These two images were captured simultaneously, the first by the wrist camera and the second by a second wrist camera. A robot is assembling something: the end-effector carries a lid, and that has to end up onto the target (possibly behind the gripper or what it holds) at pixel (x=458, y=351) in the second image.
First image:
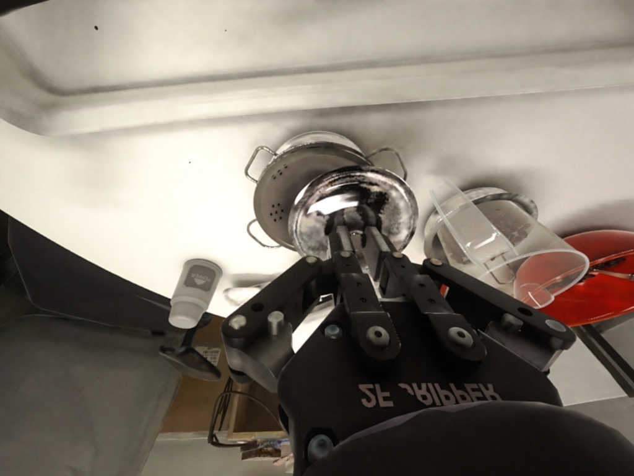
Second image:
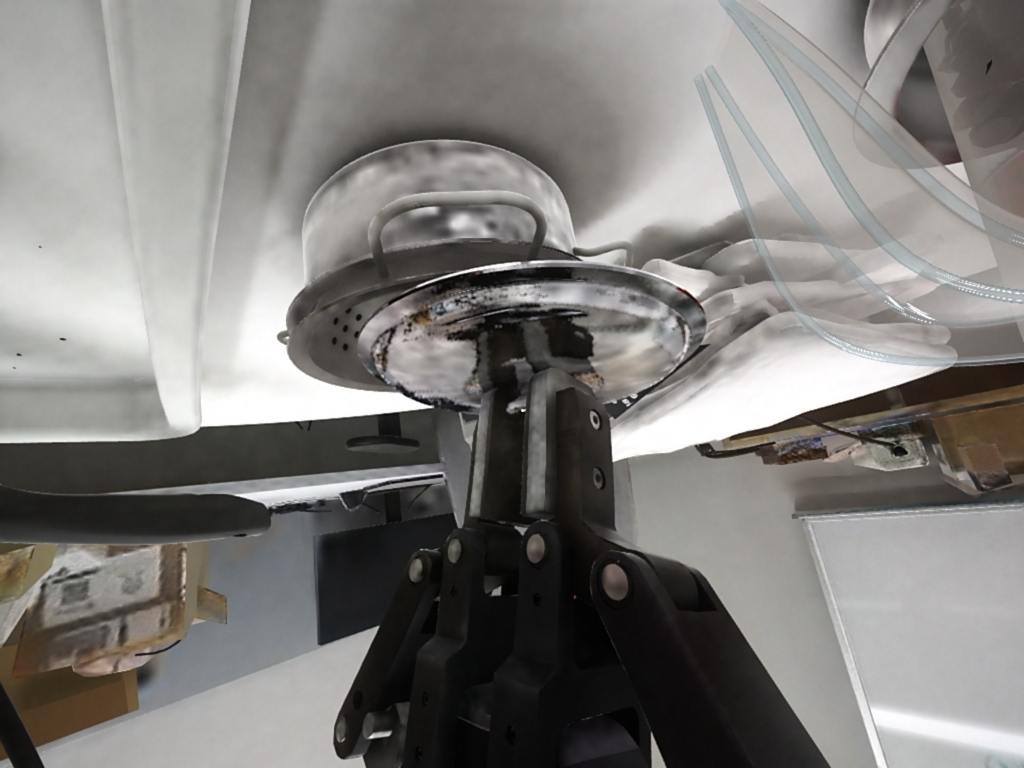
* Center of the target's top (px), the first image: [320, 211]
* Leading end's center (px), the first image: [352, 227]
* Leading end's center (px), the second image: [529, 357]
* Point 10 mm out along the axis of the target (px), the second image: [461, 380]
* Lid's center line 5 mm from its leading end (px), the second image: [530, 373]
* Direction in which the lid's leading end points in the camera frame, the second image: [-0.05, -0.95, 0.32]
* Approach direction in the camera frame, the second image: [-0.16, -0.96, 0.24]
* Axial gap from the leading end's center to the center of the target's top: 9.9 mm
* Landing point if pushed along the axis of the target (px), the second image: [524, 327]
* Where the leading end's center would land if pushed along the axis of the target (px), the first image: [350, 219]

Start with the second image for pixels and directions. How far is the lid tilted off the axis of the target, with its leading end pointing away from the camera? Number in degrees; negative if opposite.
5

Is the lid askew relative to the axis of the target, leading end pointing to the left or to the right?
Right

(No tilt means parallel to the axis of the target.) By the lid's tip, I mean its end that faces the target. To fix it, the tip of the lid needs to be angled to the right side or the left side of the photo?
It needs to be angled to the left side.

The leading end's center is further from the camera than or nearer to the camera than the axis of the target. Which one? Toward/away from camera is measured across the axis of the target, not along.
Nearer

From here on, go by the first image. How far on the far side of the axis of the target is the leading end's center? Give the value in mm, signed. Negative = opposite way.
11.8

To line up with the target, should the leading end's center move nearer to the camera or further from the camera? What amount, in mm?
11.8 mm nearer
